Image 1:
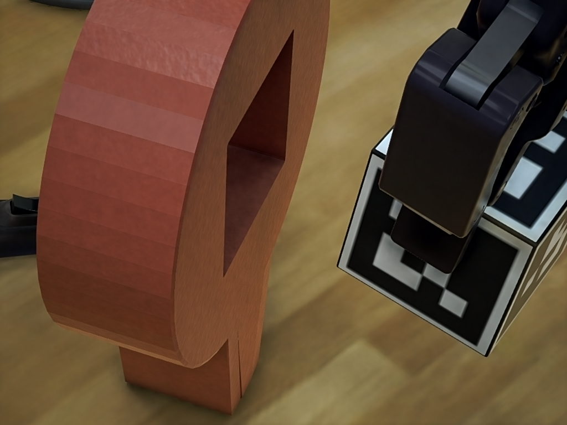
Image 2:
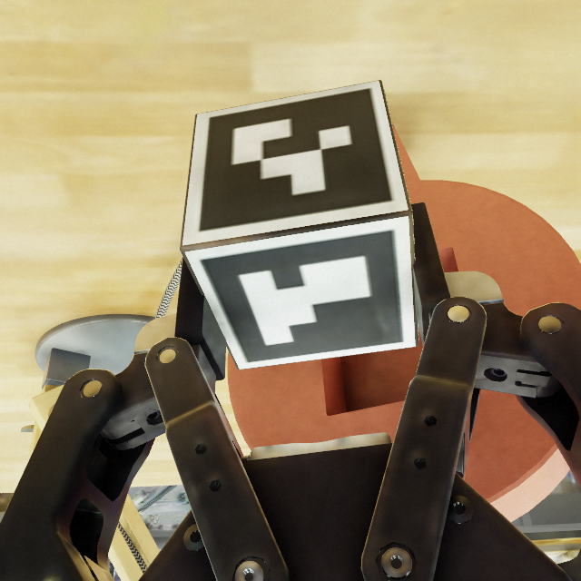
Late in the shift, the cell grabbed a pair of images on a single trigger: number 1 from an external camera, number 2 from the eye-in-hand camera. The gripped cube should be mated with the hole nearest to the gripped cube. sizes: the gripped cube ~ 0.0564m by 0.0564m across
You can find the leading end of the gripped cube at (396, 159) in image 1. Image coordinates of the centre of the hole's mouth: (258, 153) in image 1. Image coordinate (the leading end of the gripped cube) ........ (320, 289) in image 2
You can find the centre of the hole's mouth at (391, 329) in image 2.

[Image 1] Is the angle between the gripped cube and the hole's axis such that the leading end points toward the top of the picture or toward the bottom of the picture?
Up
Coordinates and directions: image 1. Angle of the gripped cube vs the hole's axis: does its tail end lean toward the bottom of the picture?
Yes
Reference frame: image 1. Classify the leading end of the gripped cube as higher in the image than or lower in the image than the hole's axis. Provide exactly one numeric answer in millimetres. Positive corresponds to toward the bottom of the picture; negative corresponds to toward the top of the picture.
-10.3
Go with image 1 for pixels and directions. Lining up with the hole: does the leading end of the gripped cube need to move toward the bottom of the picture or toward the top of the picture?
Down
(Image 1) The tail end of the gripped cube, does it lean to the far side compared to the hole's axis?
No
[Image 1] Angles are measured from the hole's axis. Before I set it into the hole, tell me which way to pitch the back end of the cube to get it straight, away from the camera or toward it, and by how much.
Away from the camera by 4°
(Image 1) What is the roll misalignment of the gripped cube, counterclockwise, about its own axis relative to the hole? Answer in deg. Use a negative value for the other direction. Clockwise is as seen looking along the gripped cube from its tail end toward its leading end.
1
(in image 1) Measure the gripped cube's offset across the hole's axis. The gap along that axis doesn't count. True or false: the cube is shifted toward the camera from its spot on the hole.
False
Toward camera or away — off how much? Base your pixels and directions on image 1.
8.7 mm away from the camera.
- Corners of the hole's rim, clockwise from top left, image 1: (294, 27), (285, 161), (223, 278), (227, 144)
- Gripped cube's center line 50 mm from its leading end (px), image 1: (533, 238)
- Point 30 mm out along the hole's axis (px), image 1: (347, 179)
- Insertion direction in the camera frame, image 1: [-0.94, -0.27, 0.21]
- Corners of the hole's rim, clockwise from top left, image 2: (314, 284), (452, 246), (486, 384), (326, 416)
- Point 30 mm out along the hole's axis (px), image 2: (368, 292)
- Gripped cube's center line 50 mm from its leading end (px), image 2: (293, 174)
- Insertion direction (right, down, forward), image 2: [0.39, 0.47, 0.79]
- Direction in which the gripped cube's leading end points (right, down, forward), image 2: [0.19, 0.62, 0.76]
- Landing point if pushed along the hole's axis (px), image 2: (358, 339)
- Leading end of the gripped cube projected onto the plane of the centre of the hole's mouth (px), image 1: (273, 124)
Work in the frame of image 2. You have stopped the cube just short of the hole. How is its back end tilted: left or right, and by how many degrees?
Right, 12°
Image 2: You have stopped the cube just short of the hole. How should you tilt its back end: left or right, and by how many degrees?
Left, 12°
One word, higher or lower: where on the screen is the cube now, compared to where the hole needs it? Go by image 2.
lower
